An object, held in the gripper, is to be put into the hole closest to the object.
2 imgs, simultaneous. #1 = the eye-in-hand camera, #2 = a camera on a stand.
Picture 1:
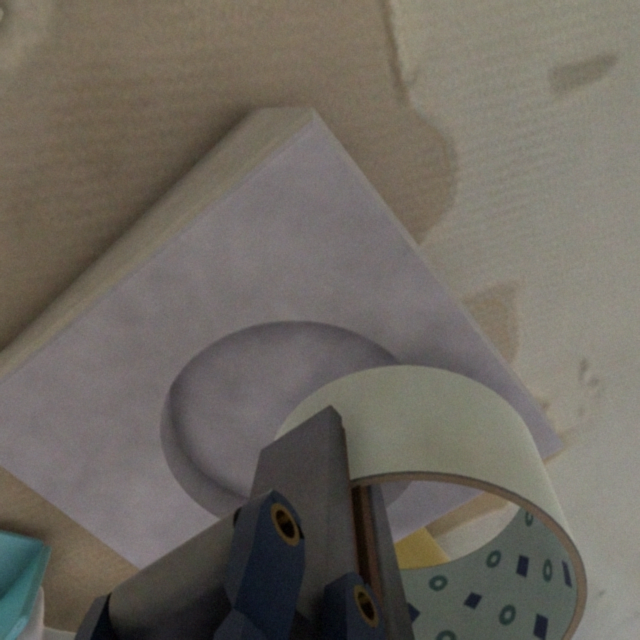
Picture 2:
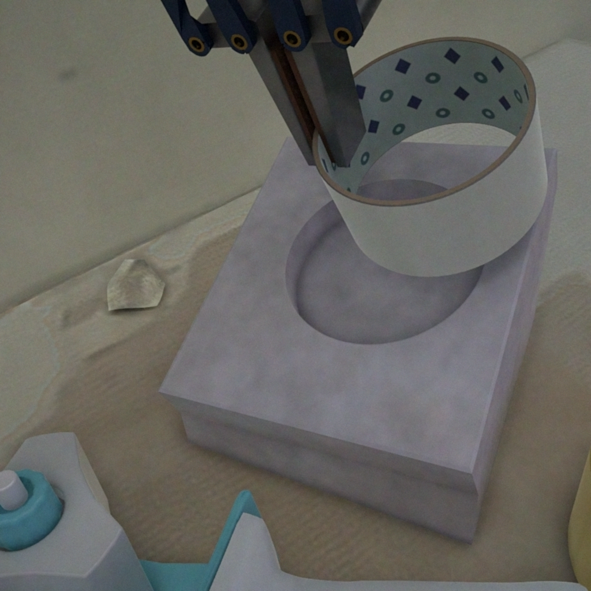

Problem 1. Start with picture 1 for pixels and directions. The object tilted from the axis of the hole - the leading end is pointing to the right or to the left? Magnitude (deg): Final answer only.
4° right

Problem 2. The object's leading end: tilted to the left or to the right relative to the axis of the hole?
right

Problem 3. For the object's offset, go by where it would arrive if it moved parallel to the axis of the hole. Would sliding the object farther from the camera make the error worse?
Yes

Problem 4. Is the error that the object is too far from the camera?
Yes

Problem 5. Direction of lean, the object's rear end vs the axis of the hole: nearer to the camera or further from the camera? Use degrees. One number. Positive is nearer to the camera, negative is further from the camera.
1

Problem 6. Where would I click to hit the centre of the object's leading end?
(400, 479)

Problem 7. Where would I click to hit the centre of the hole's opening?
(294, 439)

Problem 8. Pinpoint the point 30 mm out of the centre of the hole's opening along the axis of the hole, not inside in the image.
(292, 506)

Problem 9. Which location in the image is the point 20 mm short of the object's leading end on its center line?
(405, 528)

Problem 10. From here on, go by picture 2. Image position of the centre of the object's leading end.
(442, 193)

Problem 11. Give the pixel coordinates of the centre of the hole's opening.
(381, 255)

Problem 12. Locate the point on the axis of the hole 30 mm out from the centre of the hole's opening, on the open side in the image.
(365, 209)

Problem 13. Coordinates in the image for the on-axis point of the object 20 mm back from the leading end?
(431, 160)

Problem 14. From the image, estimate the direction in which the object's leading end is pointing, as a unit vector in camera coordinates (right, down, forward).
[0.37, 0.51, 0.77]

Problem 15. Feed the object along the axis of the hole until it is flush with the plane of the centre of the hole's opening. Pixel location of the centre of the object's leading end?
(447, 217)

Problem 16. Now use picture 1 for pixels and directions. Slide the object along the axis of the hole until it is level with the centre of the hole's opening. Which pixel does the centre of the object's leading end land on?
(394, 446)
